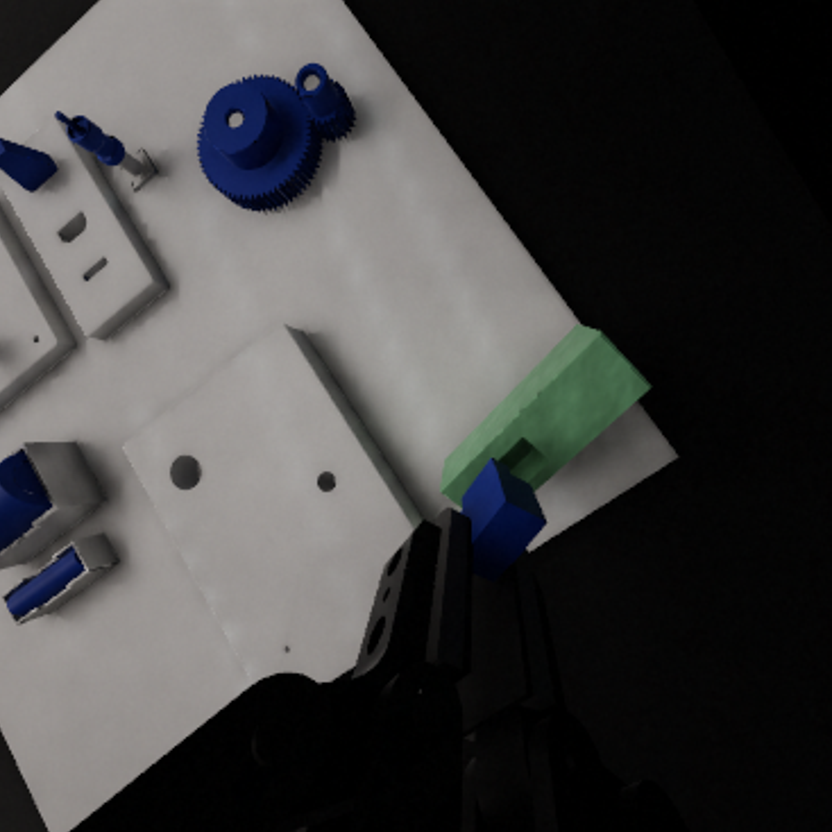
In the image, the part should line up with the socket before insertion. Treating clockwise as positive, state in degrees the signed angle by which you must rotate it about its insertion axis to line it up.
+9°

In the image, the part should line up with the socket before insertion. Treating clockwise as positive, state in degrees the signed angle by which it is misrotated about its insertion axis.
-9°

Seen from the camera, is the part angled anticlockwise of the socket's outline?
Yes

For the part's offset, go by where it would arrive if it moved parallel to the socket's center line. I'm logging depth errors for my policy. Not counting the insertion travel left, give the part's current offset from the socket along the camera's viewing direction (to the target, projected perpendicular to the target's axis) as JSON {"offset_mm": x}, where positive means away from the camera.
{"offset_mm": -2.8}

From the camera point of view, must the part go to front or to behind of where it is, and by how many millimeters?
To behind, 2.8 mm

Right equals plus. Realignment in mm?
8.8 mm

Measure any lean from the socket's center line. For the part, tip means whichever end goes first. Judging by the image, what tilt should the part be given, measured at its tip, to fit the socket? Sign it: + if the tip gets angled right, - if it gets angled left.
4°

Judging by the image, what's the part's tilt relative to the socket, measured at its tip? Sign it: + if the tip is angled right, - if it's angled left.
-4°

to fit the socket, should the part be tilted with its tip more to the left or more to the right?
right
